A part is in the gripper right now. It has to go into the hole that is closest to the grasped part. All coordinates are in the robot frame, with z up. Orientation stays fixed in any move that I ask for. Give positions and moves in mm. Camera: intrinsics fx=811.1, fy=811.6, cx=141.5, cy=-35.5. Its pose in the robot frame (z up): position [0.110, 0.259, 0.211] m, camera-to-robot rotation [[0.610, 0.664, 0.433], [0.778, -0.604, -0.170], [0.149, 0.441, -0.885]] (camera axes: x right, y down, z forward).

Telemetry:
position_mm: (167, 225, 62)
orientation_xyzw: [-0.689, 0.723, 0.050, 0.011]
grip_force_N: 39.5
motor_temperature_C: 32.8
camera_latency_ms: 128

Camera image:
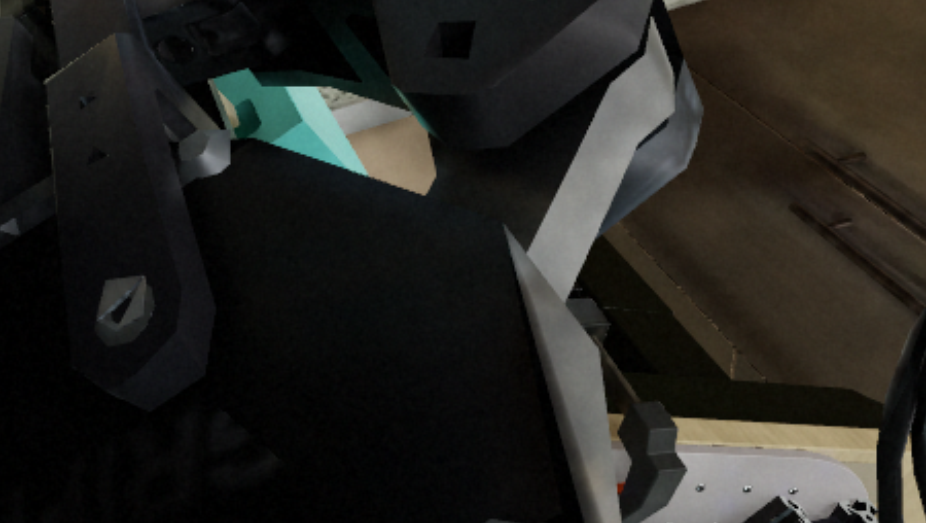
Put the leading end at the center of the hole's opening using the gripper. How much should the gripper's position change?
(1, 2, 2)
